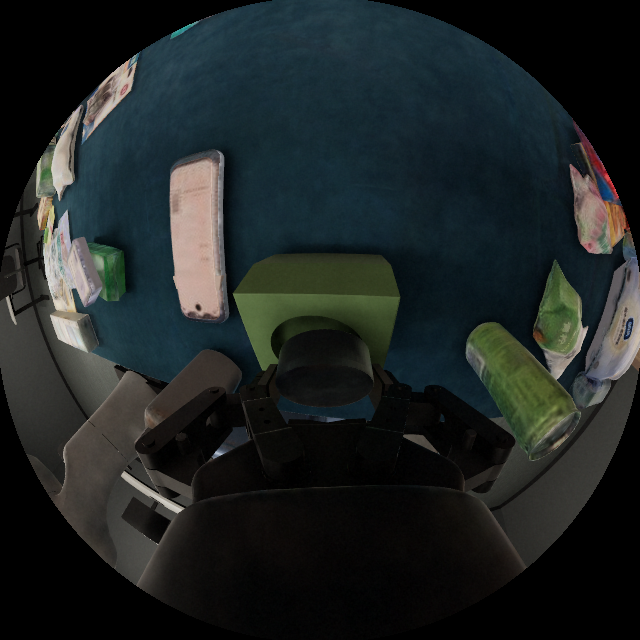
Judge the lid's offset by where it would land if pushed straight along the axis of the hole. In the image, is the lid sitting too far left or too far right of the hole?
Right

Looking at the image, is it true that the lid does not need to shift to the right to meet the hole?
Yes

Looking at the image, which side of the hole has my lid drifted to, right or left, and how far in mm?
Right, 6 mm

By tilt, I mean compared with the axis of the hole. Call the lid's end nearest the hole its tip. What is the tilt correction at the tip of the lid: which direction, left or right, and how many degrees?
Right, 7°

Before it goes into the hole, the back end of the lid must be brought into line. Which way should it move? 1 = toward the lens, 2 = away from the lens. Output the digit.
1

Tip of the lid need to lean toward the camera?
No

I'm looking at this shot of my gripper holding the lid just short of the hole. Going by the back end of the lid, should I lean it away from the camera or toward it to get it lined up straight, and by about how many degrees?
Toward the camera, 4°
